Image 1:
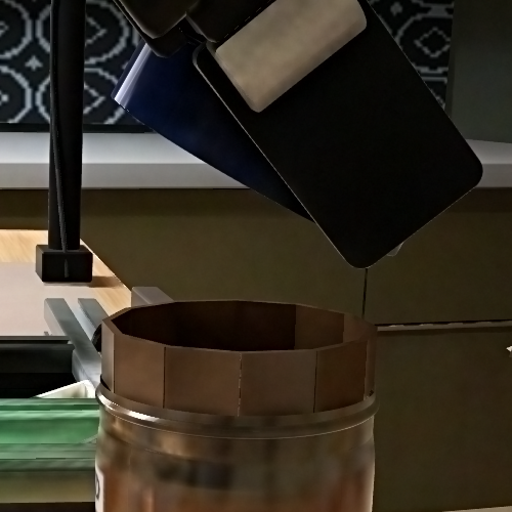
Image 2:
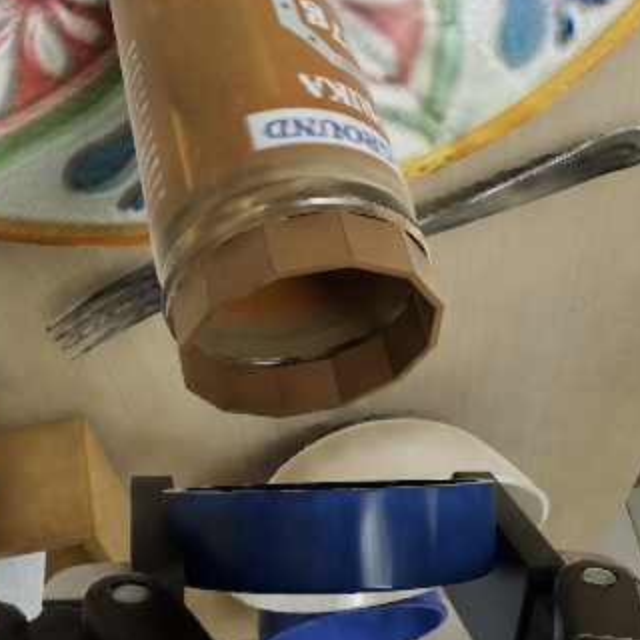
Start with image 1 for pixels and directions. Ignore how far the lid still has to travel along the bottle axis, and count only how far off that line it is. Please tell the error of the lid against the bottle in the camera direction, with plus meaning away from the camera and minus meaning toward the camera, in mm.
-2.2 mm
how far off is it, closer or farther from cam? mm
closer, 2.2 mm
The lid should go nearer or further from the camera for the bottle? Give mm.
Further, 2.2 mm.
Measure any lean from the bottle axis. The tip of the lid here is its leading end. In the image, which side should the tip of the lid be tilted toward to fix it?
Right
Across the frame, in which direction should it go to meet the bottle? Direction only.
left
